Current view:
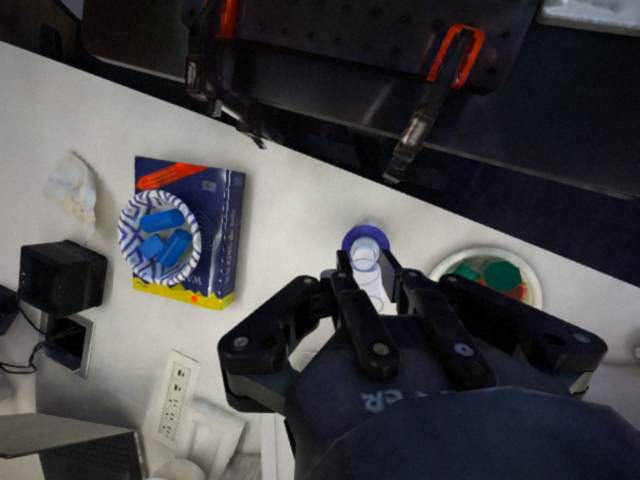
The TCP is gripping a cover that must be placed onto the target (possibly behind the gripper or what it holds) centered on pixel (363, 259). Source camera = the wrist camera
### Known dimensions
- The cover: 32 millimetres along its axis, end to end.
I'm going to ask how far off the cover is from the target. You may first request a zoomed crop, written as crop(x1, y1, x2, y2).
crop(320, 200, 420, 300)
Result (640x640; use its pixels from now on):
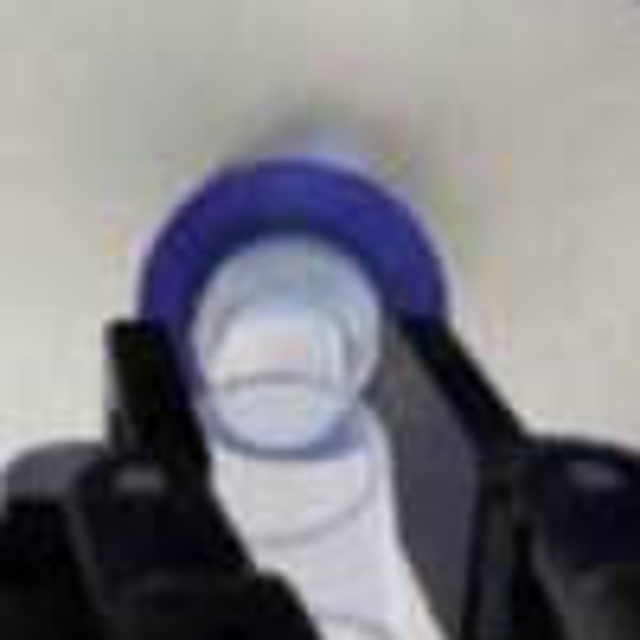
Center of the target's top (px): x=276, y=383
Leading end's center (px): x=270, y=460
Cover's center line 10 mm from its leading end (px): x=281, y=523
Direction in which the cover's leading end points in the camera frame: [0.02, -0.57, 0.82]

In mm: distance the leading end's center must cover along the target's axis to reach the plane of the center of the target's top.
Can't tell exactly when looking along the axis: roughly 11 to 32 mm. A look from the side would settle it.
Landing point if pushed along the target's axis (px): x=279, y=404
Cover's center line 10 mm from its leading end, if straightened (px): x=266, y=485

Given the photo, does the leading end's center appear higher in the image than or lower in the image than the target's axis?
Lower

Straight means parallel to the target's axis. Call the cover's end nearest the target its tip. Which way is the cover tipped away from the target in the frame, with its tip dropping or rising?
rising

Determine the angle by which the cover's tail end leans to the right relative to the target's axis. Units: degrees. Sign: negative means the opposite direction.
10

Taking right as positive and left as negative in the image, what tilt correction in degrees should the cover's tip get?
10°
